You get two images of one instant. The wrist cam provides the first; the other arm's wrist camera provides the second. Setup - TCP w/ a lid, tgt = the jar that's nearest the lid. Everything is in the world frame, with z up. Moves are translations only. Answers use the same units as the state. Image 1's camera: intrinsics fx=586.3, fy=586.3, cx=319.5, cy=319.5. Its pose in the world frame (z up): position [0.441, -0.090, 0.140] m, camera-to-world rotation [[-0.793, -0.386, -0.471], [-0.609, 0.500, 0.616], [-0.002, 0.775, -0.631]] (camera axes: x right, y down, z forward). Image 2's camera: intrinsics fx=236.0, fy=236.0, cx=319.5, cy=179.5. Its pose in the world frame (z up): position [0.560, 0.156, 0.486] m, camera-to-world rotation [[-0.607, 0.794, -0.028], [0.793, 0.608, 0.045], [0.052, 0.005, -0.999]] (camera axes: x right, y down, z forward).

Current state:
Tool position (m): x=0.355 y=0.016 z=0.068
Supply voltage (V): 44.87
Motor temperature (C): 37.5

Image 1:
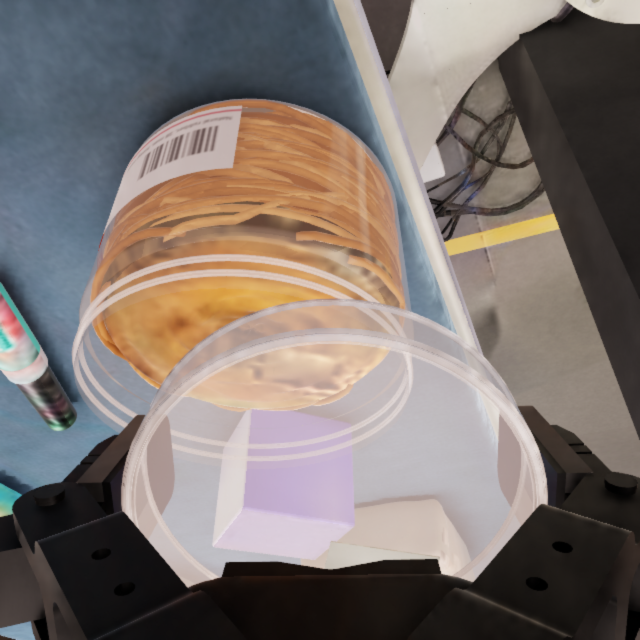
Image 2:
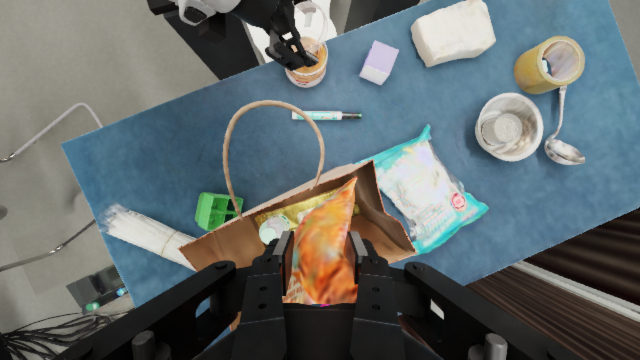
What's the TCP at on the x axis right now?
0.355

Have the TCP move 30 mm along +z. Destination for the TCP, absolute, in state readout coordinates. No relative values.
x=0.355 y=0.016 z=0.098
